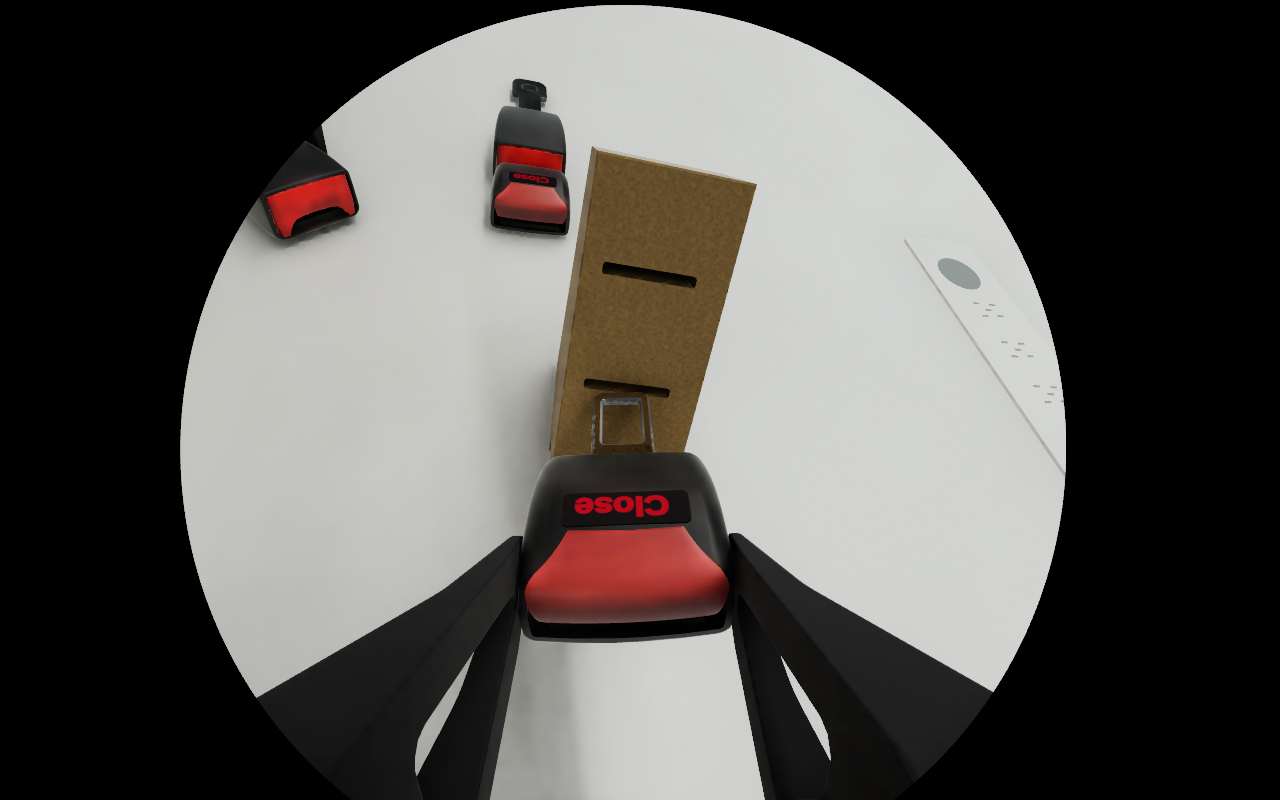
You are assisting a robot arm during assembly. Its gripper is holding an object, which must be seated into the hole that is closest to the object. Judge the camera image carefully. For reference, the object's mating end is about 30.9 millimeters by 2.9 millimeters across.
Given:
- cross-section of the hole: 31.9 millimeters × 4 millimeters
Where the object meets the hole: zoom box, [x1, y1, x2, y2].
[370, 300, 790, 720]
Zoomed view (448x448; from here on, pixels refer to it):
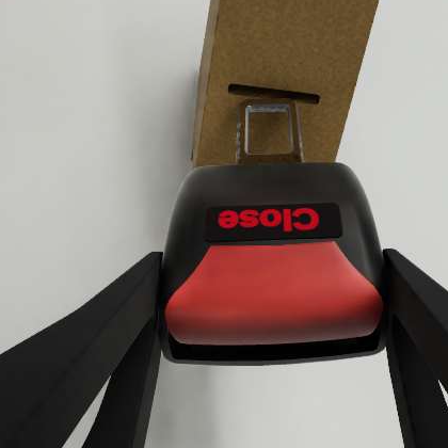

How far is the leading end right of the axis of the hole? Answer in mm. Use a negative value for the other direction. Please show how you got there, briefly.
Leading end at (267, 100), hole at (274, 94)
Gap along the axis ≈ 2.6 mm
Pushed straight in, it lands at (267, 97)
Its miss has a component of 7.9 px left
Scale that way ≈ 2.92 px/mm
Offset = 7.9 / 2.92 = 2.7 mm
Answer: -2.7

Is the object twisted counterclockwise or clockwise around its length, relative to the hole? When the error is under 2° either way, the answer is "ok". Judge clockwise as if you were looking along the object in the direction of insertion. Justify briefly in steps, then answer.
Across its leading end, its midline runs from (241, 101) to (293, 100)
Matched to the hole, that would run from (241, 97) to (293, 104)
So it's rolled about 12° counterclockwise
Answer: counterclockwise

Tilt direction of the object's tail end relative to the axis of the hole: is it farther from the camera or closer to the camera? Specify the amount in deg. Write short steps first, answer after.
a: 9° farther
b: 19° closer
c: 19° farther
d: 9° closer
Leading end at (267, 100)
50 mm back along its center line: (271, 211)
If it were straight, that would be at (284, 187)
The difference has a component of 23.1 px farther from the camera
At about 3.06 px/mm, that's 23.1 / 3.06 = 7.5 mm
Its tail end leans asin(7.5 / 50) = 9° that way, so its leading end points closer to the camera
Answer: a

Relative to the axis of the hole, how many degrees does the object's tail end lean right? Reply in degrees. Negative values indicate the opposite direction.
-5
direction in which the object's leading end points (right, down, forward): [-0.05, -0.60, 0.80]
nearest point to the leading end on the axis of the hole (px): (275, 97)
